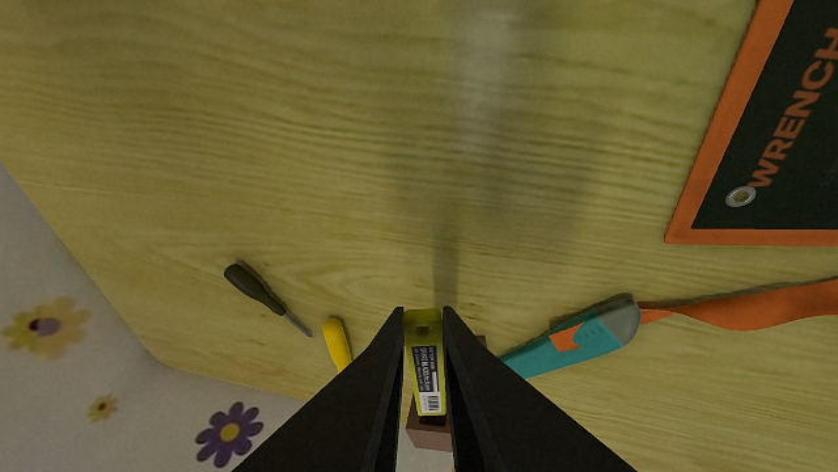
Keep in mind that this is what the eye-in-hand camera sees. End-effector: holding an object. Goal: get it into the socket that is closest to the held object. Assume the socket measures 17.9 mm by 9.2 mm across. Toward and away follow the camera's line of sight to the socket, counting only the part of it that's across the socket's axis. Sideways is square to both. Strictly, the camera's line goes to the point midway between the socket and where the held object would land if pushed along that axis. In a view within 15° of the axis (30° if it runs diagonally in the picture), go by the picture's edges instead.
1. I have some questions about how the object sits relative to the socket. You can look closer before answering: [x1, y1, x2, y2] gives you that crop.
[370, 332, 510, 472]
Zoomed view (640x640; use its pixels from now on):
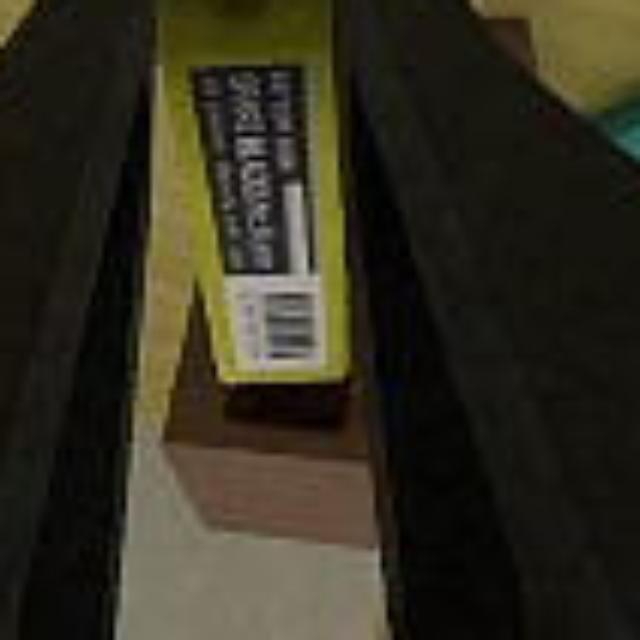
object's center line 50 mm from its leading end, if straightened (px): (188, 118)
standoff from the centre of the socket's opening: 18 mm

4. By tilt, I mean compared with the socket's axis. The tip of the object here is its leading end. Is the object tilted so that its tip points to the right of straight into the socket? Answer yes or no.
no

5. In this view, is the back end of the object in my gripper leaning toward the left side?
No
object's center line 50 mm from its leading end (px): (265, 193)
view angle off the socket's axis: 28.8 deg
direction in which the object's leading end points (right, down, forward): [0.07, 0.74, 0.67]
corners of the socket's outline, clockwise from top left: (234, 355), (353, 365), (345, 434), (222, 421)
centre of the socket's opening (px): (288, 393)

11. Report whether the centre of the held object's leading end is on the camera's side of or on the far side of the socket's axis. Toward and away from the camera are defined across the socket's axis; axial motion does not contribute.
camera's side

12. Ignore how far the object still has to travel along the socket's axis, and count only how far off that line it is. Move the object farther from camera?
Yes
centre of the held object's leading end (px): (282, 350)

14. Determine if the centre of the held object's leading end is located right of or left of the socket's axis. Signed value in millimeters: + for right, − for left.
+2

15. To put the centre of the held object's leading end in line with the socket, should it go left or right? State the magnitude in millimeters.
left, 2 mm
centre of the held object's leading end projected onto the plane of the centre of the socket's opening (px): (310, 420)

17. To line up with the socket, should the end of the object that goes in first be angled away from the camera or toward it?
toward

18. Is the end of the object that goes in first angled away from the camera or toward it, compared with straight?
away

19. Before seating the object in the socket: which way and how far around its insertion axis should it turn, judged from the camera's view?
clockwise 11.0°
